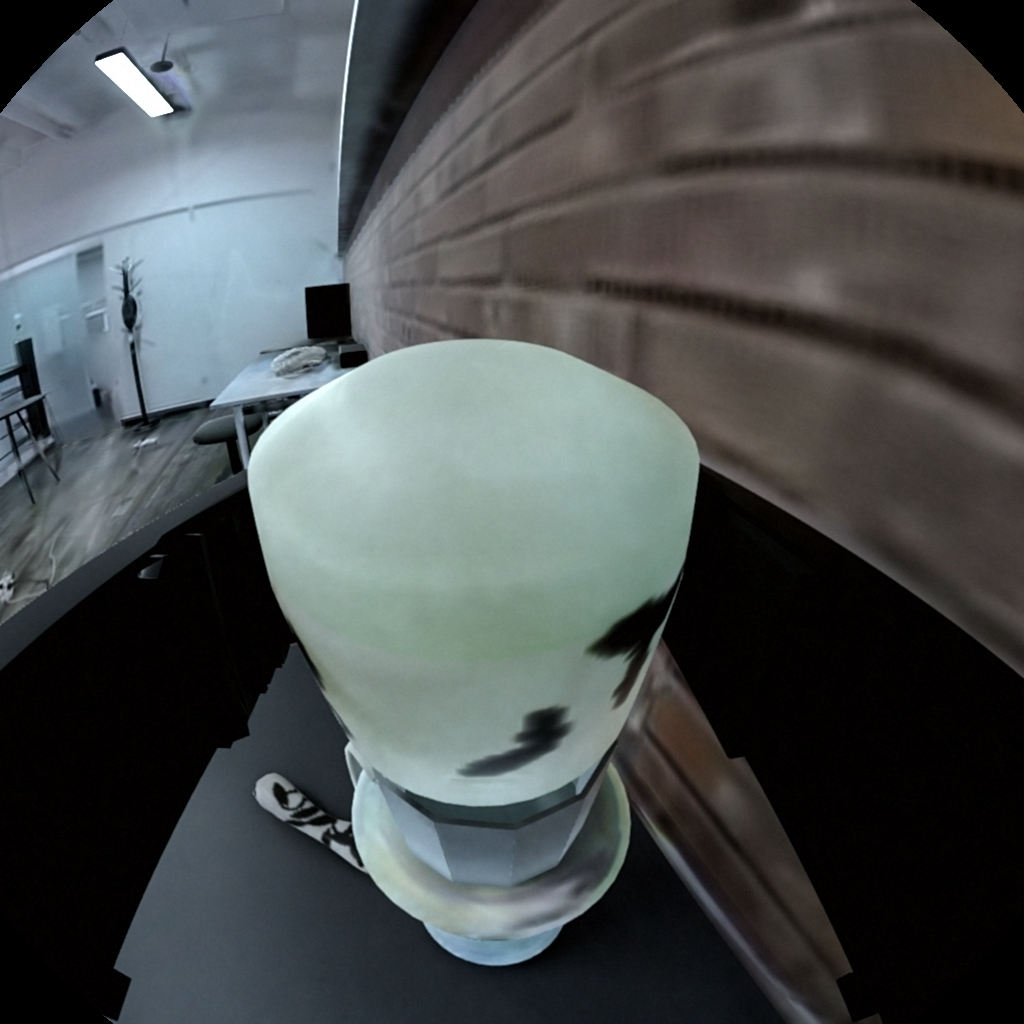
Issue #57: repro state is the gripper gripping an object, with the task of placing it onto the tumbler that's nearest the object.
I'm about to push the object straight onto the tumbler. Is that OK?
No. Tilt the object's back end 8° away from the camera, pivoting on its leading end. Move the object 1.3 mm right and 5.1 mm towards the camera. Then slide it straight on.
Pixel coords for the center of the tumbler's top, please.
[488, 710]
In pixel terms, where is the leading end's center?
[481, 657]
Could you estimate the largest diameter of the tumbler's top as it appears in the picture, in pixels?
257
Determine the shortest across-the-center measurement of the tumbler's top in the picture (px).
205
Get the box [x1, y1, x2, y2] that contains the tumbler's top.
[360, 624, 616, 829]
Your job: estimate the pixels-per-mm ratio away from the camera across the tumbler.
3.5
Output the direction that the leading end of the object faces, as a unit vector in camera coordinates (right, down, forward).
[-0.02, 0.80, 0.60]
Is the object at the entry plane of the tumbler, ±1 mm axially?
No
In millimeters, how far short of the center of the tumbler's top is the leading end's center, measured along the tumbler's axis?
12.6 mm
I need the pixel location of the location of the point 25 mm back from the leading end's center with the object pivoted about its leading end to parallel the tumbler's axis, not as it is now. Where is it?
[480, 562]
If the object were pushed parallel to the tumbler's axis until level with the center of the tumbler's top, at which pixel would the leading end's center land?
[482, 693]
